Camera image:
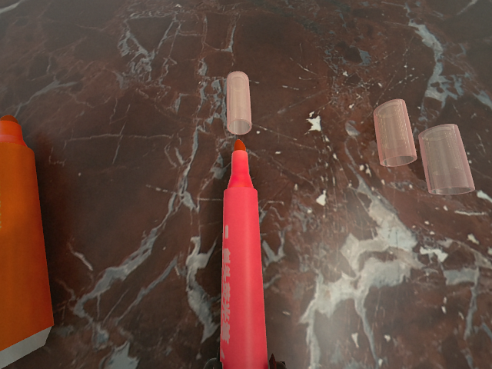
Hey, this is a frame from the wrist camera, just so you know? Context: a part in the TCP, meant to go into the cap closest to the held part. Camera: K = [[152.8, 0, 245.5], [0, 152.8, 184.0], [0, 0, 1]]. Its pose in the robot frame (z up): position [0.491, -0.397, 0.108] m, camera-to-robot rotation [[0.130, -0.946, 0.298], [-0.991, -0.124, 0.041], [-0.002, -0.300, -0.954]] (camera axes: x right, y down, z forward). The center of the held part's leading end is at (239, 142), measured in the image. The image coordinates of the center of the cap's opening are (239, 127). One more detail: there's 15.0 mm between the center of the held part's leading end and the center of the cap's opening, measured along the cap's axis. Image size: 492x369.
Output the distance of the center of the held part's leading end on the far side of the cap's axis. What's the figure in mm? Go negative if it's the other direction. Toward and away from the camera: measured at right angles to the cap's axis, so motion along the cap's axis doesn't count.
-8.1
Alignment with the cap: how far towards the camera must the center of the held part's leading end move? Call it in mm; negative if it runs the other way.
-8.1
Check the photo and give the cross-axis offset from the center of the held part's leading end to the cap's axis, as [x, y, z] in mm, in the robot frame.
[0.0, 0.0, -8.1]
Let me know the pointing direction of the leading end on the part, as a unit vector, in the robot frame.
[0.99, 0.16, -0.05]
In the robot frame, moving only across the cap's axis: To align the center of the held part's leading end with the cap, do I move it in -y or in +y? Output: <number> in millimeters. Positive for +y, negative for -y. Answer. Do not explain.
0.0
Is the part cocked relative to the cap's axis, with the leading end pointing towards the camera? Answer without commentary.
no
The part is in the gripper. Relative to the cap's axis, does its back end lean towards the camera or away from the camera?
towards
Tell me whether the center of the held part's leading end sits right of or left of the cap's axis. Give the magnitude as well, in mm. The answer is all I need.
0.2 mm left
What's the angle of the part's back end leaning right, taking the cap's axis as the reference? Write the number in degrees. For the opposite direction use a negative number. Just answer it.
-1
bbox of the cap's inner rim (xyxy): [229, 120, 248, 133]
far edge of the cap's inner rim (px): (239, 133)
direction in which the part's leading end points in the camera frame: [-0.03, -0.94, 0.35]
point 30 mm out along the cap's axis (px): (241, 175)
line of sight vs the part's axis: 54°
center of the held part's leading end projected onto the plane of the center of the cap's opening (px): (238, 117)
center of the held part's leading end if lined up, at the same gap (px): (240, 150)
